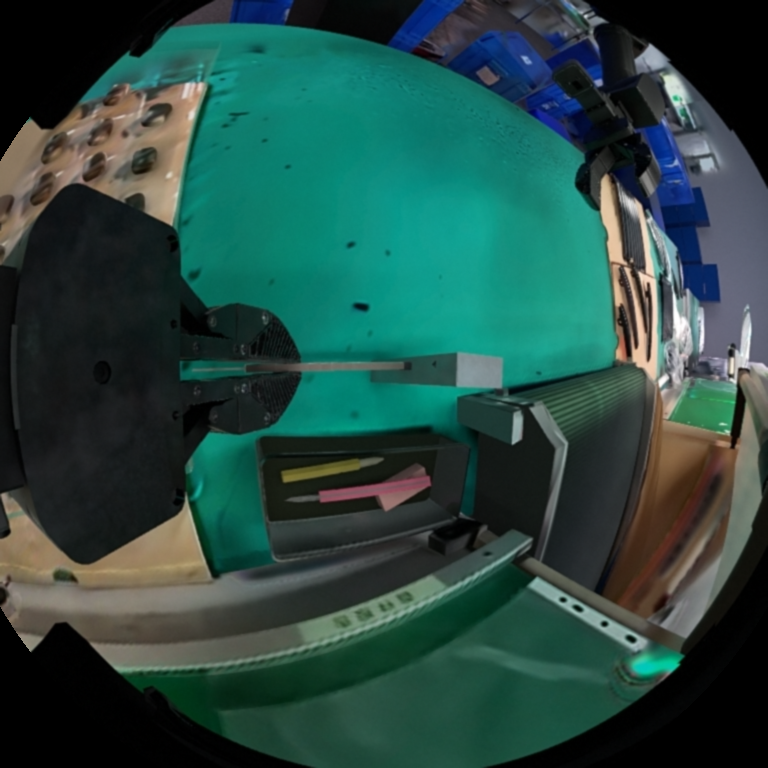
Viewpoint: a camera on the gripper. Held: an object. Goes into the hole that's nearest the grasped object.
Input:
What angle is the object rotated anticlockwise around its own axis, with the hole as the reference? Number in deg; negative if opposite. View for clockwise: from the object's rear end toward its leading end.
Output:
-3

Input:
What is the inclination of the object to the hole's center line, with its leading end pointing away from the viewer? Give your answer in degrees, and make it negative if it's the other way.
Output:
-1

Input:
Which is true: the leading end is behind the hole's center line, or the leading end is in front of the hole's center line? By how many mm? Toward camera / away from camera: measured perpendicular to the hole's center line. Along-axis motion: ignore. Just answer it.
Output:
behind, 2.7 mm

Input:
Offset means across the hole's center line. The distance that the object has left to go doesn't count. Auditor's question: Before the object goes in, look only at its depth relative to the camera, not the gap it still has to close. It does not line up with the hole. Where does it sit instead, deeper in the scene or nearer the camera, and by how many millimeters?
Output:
Deeper in the scene, 2.7 mm

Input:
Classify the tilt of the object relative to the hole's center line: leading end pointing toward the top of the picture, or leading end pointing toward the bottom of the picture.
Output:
up

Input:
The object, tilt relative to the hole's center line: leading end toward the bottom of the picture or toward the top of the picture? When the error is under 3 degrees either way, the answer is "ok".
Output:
up

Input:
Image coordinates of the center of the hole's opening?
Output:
[405, 365]

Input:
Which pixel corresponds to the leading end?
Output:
[399, 365]

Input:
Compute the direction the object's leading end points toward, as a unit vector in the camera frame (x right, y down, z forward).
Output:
[0.90, -0.03, 0.44]

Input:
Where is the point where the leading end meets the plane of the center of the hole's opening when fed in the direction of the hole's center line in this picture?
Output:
[403, 365]

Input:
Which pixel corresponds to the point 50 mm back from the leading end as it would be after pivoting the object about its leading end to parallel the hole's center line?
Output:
[335, 361]

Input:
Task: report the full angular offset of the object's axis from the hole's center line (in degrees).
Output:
4 degrees
